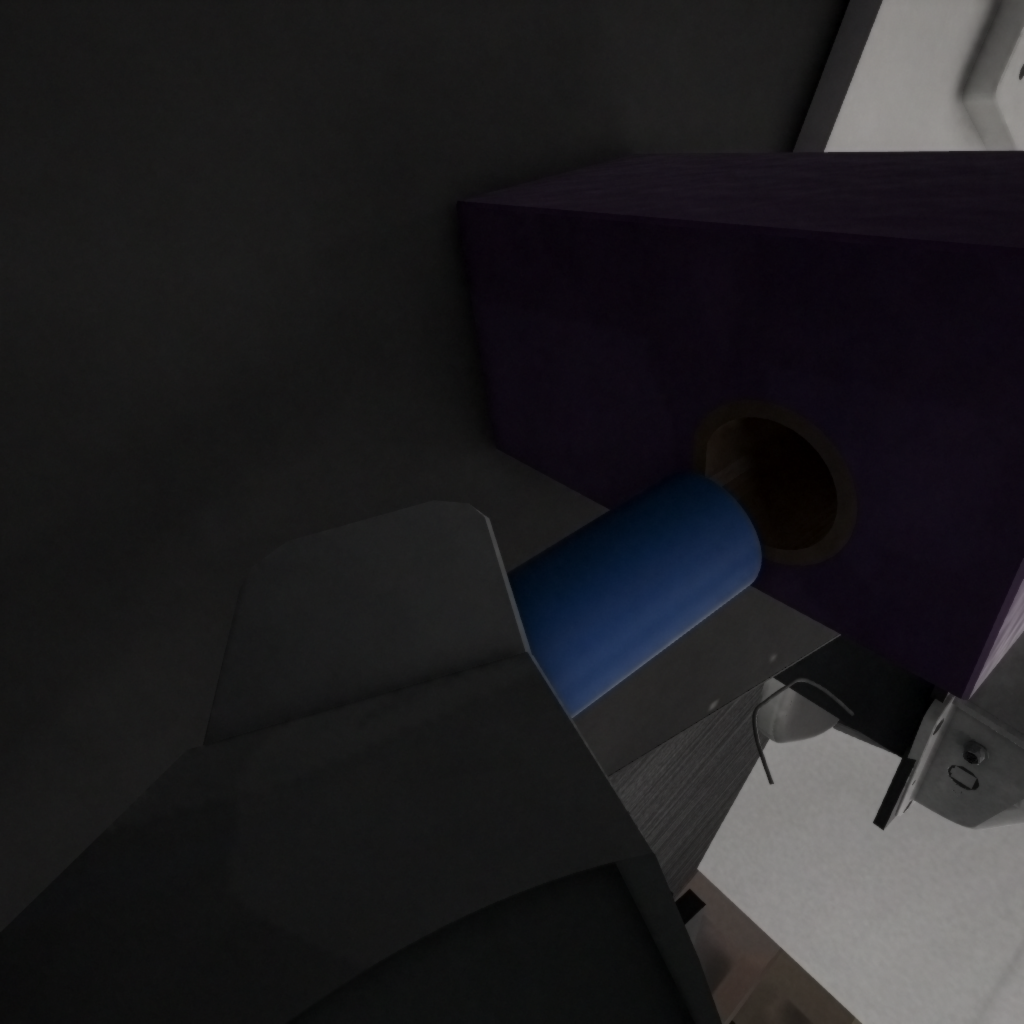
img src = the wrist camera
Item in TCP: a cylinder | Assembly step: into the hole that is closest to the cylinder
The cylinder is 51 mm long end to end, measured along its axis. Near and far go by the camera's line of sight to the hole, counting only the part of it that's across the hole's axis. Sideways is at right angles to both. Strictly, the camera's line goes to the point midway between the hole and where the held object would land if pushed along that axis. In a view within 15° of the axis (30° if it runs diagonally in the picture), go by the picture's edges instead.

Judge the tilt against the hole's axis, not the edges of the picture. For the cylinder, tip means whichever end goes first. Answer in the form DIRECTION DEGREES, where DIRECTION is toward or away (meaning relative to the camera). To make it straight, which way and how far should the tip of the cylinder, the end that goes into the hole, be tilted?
away 5

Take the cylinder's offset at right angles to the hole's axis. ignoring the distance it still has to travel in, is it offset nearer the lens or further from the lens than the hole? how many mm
further from the lens, 3 mm
